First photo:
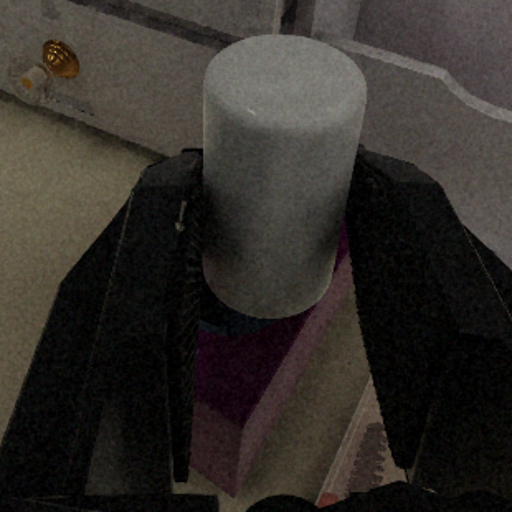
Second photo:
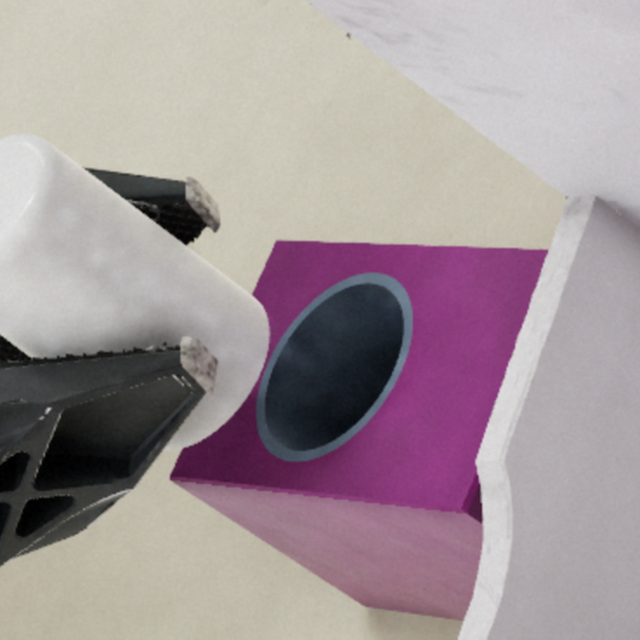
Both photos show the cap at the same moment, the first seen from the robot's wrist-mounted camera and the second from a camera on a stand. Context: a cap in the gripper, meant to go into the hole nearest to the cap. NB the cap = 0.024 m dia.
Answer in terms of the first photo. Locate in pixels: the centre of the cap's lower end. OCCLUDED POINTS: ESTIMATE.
x=267, y=261

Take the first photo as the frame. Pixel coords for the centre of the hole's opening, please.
x=231, y=272

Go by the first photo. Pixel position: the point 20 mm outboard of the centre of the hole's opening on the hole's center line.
x=235, y=212

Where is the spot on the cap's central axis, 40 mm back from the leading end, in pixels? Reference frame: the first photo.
x=285, y=85

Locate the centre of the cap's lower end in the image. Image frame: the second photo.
x=201, y=372

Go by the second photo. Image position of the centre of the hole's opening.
x=333, y=366

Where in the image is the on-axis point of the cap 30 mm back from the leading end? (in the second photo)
x=47, y=255

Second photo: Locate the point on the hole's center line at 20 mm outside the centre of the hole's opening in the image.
x=229, y=295

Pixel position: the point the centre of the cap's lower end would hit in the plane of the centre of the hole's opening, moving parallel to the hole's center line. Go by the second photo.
x=287, y=429

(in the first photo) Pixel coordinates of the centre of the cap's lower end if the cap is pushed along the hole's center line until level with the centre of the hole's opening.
x=261, y=308

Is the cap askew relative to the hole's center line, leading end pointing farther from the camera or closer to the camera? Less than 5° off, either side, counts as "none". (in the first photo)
none

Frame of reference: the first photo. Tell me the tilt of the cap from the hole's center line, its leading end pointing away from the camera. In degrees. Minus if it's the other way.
-3

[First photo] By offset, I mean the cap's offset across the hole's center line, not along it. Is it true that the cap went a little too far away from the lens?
No

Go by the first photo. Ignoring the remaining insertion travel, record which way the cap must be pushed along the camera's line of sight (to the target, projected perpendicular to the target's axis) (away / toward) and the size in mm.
Away, 8 mm

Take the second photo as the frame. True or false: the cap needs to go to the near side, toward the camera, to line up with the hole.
True
